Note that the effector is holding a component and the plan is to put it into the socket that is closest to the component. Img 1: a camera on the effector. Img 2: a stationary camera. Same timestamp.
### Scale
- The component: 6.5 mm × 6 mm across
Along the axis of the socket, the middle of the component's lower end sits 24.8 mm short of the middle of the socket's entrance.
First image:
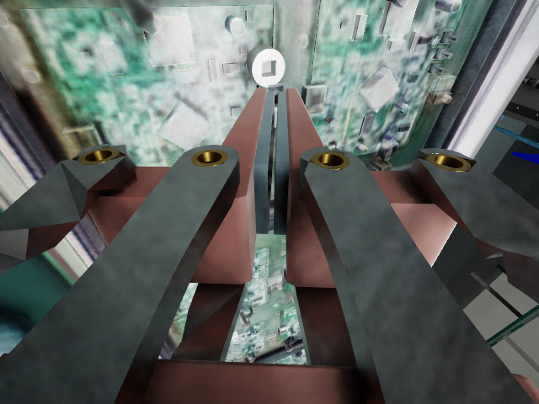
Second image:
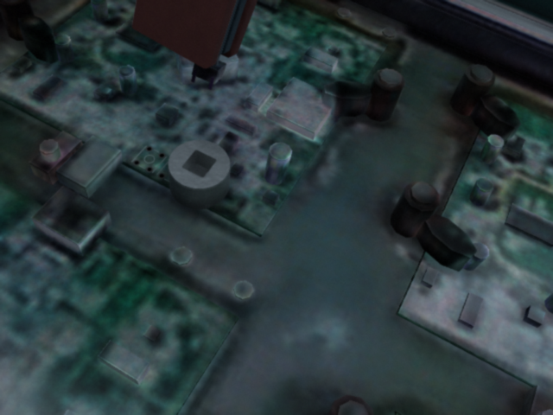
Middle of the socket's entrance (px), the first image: (268, 68)
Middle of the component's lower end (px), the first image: (276, 90)
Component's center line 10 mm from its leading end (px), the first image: (276, 98)
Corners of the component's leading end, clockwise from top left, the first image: (268, 85), (283, 82), (285, 96), (269, 98)
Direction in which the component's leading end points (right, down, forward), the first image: [0.04, -0.64, 0.77]
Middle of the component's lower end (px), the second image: (205, 81)
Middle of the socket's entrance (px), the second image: (199, 163)
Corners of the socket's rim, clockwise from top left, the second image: (195, 149), (217, 159), (203, 178), (181, 167)
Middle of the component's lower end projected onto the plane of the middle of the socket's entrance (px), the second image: (205, 146)
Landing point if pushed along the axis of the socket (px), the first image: (256, 74)

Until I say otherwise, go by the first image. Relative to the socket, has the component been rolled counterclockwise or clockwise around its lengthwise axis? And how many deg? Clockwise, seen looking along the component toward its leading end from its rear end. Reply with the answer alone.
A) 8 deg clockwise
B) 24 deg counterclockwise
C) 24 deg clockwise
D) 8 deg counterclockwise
D

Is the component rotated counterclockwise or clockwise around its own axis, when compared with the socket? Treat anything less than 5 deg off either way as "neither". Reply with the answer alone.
Counterclockwise

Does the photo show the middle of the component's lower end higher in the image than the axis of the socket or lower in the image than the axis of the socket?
Lower

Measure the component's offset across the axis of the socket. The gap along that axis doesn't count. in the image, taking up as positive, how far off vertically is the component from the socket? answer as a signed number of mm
-2 mm

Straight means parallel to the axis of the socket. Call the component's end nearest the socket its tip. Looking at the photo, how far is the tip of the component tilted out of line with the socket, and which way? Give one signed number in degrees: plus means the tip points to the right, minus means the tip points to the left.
24°

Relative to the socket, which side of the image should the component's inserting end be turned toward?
Left

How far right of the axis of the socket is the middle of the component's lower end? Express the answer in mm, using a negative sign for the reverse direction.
-6

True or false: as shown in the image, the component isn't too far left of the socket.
False

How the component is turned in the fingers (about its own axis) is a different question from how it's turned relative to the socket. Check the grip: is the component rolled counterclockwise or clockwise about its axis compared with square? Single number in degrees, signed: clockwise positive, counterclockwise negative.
-8

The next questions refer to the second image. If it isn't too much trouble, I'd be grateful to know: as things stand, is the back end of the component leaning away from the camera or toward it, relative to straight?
Away

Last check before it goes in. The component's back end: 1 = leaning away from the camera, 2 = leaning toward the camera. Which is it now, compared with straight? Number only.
1
